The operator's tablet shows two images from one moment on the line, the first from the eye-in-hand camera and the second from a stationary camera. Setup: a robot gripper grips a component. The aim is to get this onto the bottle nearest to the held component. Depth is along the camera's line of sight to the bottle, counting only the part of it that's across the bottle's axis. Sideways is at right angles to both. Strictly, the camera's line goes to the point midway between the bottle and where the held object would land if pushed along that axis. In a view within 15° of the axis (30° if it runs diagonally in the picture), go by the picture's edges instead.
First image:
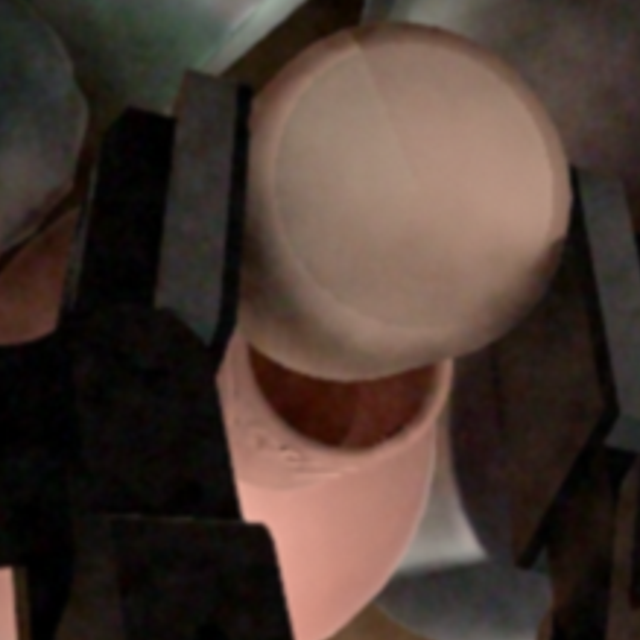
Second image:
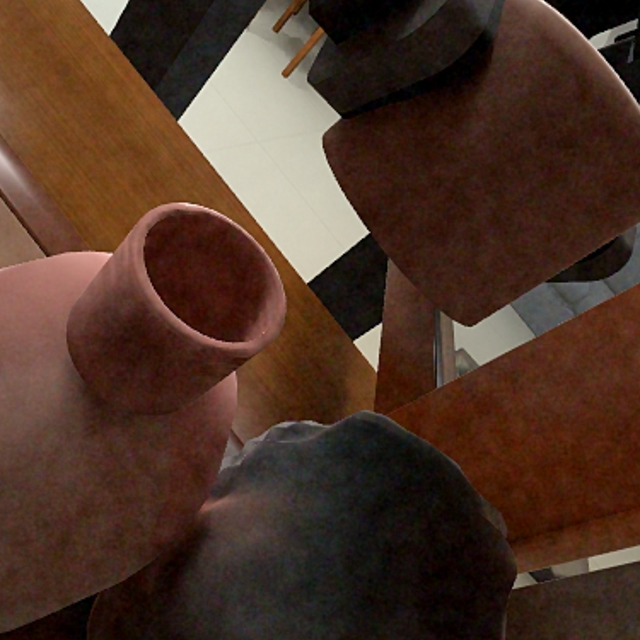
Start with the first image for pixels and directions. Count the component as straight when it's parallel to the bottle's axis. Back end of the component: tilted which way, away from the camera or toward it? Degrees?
Toward the camera, 10°
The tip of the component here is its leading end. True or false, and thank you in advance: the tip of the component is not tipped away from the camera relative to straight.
False
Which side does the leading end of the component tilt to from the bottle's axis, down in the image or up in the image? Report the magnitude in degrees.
1 deg up
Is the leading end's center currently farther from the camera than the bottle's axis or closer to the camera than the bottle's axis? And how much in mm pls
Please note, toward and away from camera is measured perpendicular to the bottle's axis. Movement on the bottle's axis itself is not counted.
6 mm closer
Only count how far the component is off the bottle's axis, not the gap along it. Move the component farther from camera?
Yes
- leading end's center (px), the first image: (344, 225)
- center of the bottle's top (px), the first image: (344, 343)
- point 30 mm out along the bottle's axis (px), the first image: (445, 291)
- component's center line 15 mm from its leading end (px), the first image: (380, 204)
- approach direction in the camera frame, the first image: [-0.31, 0.34, 0.89]
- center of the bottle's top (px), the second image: (216, 273)
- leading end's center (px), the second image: (403, 225)
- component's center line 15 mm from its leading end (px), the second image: (494, 155)
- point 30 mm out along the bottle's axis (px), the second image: (337, 156)
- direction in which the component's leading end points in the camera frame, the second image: [-0.73, 0.57, 0.37]
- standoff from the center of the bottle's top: 30 mm
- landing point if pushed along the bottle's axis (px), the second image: (275, 324)
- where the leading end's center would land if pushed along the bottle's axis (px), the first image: (255, 285)
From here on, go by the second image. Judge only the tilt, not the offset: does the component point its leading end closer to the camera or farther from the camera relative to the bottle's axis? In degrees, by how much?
10 deg closer
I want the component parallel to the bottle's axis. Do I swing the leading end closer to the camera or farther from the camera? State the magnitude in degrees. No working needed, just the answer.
10 deg farther
